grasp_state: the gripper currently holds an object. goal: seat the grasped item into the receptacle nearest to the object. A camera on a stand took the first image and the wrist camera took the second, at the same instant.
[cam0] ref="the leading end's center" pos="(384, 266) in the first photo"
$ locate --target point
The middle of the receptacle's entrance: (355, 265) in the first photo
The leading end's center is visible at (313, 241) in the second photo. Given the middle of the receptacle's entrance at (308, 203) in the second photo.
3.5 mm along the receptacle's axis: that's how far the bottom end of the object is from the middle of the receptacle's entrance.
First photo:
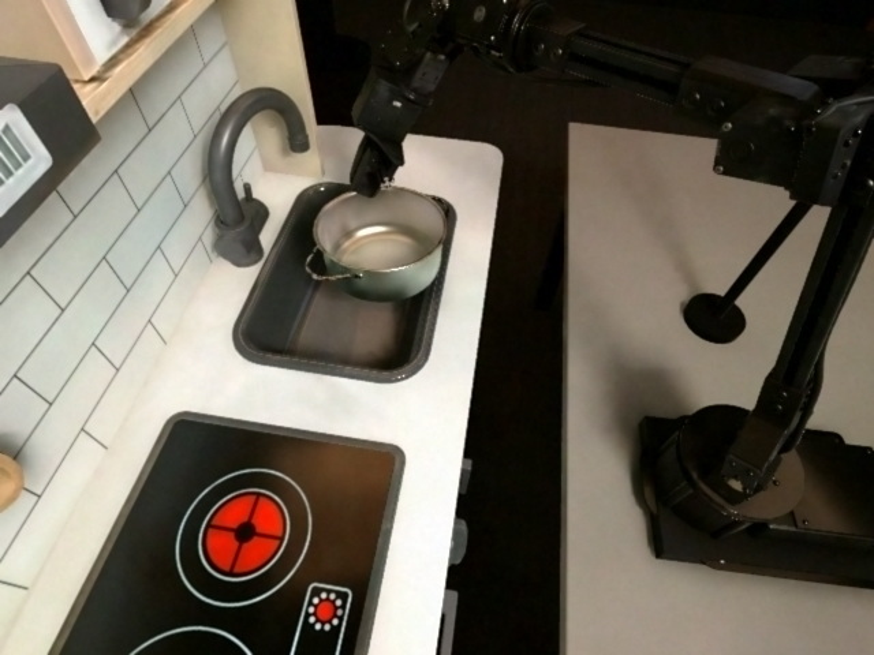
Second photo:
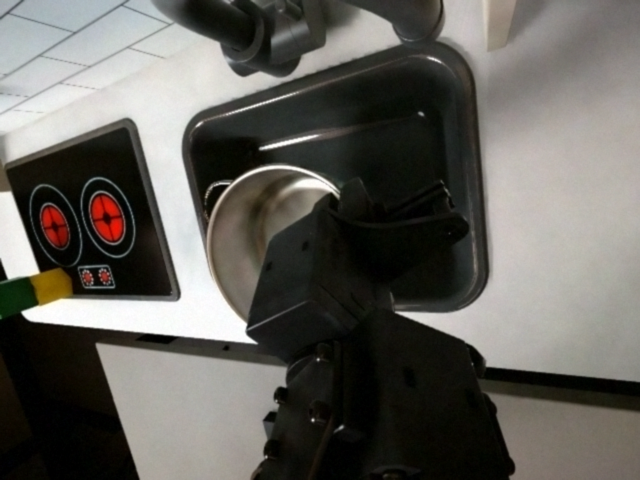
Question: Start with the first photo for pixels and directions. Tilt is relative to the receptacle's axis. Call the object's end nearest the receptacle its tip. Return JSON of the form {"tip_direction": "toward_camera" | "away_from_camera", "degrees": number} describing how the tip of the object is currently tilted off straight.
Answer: {"tip_direction": "toward_camera", "degrees": 4}
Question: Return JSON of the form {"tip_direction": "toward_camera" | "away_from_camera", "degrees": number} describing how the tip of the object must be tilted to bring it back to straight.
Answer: {"tip_direction": "away_from_camera", "degrees": 4}
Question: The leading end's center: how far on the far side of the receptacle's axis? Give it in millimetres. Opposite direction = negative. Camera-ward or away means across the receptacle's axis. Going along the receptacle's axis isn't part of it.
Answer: -8.4
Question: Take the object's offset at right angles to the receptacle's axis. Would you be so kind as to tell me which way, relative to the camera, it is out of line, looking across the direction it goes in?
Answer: Toward the camera
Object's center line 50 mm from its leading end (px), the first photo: (381, 226)
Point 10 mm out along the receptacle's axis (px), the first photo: (354, 258)
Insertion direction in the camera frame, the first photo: [-0.03, 0.58, 0.81]
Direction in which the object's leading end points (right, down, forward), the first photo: [-0.02, 0.64, 0.77]
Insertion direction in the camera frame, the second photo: [0.43, -0.24, 0.87]
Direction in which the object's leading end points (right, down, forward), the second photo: [0.37, -0.21, 0.90]
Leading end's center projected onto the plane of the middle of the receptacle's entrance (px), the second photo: (315, 240)
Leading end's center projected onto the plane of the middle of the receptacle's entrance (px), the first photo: (384, 269)
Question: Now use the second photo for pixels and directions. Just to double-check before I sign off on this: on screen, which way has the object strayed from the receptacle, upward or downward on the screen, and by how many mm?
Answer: Downward, 28.7 mm
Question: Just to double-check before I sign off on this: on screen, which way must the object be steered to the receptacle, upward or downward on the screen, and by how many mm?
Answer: Upward, 28.7 mm
